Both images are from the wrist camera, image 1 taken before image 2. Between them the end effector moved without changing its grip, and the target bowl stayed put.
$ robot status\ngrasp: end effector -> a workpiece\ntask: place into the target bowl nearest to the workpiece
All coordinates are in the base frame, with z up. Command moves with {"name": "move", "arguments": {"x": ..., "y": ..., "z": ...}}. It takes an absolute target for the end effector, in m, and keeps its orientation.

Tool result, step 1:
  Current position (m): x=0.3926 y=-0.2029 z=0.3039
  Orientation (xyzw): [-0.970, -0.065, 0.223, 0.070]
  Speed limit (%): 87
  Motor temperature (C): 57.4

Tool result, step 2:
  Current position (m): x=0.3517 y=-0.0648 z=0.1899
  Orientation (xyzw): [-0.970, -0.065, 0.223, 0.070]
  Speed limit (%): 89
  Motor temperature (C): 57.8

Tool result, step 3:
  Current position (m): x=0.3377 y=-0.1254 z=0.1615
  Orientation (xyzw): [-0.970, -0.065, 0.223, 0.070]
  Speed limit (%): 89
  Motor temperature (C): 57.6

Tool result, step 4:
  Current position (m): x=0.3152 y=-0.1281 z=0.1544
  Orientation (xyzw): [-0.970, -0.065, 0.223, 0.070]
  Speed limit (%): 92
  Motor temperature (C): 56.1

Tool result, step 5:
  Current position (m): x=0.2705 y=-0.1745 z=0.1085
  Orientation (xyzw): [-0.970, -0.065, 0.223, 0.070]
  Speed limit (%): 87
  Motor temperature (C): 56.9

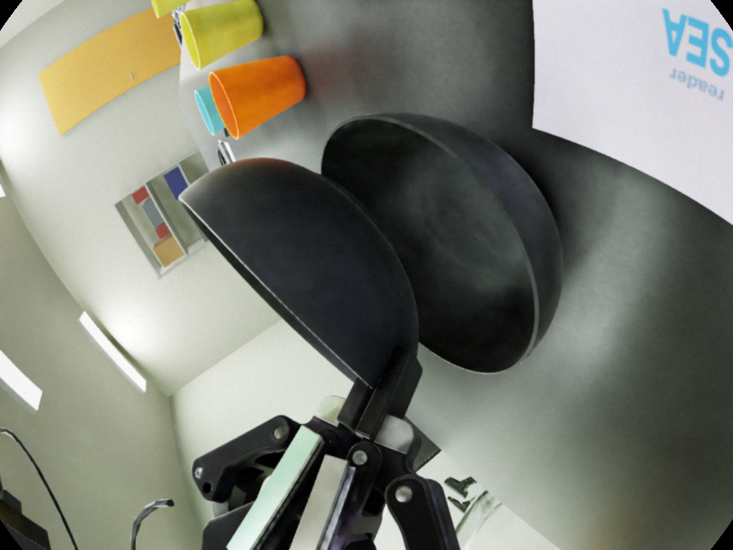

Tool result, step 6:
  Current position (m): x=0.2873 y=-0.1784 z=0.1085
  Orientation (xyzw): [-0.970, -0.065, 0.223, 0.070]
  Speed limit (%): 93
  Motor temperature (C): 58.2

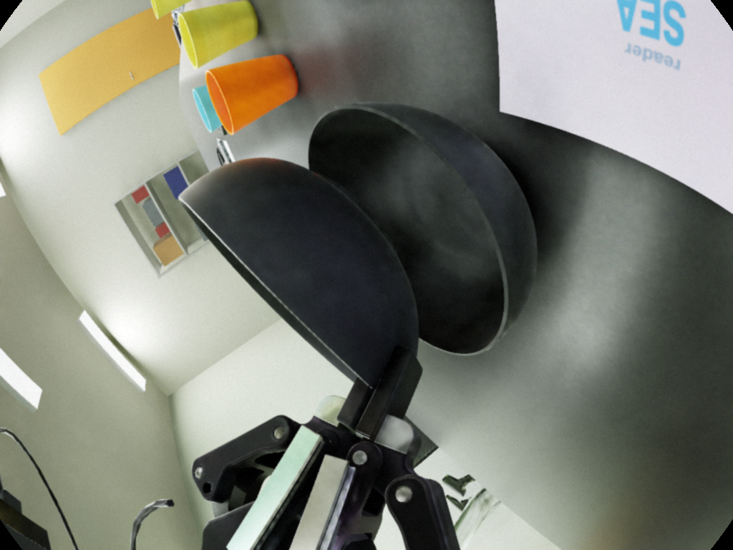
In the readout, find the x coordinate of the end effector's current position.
0.2873 m
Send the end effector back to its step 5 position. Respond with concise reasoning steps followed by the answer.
Now at x=0.2873 y=-0.1784 z=0.1085
Move by x=-0.0168 y=0.0039 z=0.0000
x: 0.2873 - 0.0168 = 0.2705
y: -0.1784 + 0.0039 = -0.1745
z: 0.1085 + 0.0000 = 0.1085
Answer: {"name": "move", "arguments": {"x": 0.2705, "y": -0.1745, "z": 0.1085}}
